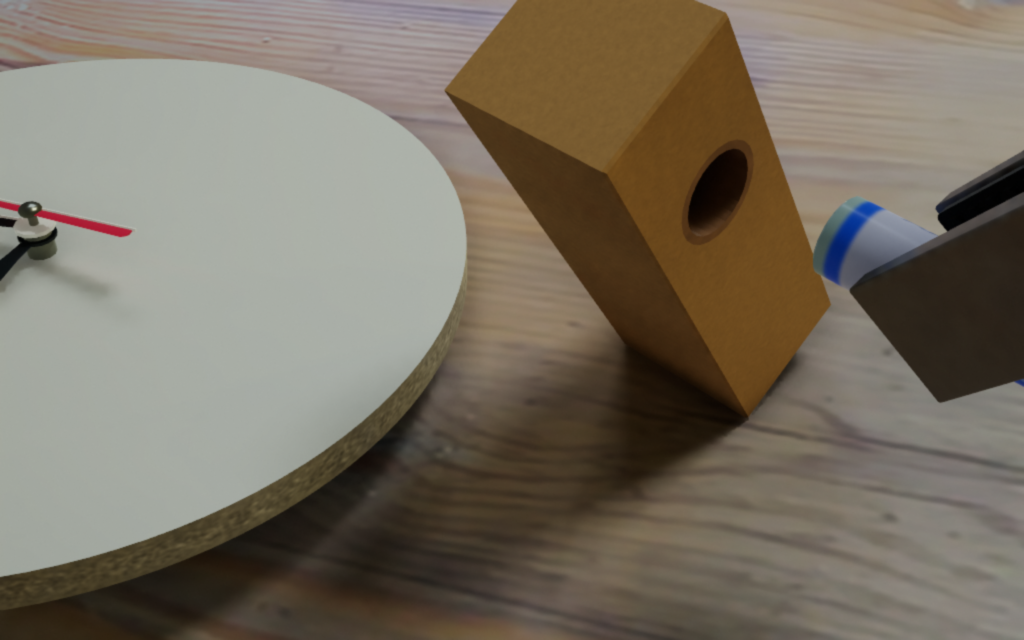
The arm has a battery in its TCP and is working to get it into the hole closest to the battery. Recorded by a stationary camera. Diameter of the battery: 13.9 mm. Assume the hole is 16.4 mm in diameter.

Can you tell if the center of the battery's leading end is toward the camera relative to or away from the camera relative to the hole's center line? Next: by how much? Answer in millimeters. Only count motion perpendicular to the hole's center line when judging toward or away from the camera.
toward, 2.5 mm

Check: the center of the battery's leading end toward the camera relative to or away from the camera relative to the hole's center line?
toward

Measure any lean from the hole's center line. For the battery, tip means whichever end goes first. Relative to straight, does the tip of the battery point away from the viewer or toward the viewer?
toward

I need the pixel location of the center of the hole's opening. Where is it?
(718, 193)

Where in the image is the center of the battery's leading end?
(836, 234)

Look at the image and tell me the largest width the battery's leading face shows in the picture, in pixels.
88 px

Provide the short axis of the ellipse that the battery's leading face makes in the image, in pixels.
30 px

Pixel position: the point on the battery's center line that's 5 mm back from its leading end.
(862, 248)

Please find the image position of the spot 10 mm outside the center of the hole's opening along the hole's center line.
(765, 216)

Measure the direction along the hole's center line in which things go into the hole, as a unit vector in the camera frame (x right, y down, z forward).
[-0.70, -0.45, 0.55]

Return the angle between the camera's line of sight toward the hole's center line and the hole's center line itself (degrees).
62 degrees

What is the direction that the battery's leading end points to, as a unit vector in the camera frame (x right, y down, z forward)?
[-0.71, -0.48, 0.51]

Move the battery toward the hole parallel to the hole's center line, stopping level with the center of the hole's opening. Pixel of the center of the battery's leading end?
(718, 177)

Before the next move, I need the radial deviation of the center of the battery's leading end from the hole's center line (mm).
3.5 mm

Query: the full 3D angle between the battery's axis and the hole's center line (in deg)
3 degrees
